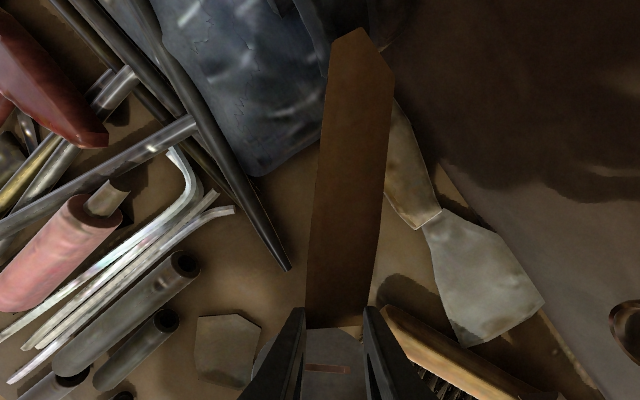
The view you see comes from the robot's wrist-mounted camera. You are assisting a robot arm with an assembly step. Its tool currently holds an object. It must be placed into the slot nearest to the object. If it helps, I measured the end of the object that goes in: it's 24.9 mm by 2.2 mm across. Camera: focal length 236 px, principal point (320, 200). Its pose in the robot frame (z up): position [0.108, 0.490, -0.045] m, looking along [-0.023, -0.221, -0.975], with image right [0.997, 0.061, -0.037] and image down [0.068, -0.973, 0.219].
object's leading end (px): (333, 327)
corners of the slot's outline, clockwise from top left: (287, 362), (344, 366), (344, 373), (285, 368)
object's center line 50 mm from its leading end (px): (344, 226)
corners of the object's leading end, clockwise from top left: (303, 326), (362, 323), (363, 328), (303, 330)
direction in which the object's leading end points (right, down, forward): [-0.04, 0.88, 0.47]
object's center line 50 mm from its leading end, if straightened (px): (343, 210)
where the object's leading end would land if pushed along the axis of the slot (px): (329, 375)
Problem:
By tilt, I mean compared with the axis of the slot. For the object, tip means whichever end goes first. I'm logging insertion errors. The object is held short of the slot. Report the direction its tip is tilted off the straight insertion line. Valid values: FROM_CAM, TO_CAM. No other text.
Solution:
FROM_CAM
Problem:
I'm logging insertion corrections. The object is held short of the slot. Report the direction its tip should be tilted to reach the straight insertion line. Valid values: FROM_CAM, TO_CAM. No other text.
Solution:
TO_CAM
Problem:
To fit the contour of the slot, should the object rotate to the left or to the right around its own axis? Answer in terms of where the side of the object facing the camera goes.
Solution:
left
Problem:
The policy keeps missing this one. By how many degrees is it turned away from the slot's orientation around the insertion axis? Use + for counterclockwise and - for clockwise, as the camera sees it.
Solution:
6°
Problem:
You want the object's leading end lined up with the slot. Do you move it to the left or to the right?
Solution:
left
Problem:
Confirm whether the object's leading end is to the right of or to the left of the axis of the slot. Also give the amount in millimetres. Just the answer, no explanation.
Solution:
right, 6.4 mm
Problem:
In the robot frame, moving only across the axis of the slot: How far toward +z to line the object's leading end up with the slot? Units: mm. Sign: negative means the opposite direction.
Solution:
-2.9
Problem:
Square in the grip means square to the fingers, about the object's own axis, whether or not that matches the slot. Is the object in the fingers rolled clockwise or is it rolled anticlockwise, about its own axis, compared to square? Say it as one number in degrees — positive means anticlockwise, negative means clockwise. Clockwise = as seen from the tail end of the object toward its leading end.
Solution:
6
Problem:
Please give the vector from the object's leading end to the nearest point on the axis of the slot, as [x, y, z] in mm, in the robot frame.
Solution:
[-6.3, 0.0, -2.9]
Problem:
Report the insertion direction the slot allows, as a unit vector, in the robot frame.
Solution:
[0.00, -1.00, 0.00]
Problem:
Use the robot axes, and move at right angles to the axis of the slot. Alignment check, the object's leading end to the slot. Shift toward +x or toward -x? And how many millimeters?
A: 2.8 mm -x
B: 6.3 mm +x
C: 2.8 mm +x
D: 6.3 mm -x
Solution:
D
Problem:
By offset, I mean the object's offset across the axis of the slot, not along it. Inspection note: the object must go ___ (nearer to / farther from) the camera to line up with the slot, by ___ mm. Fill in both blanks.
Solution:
Farther from, 2.6 mm
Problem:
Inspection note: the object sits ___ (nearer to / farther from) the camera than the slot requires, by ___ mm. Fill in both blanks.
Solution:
Nearer to, 2.6 mm
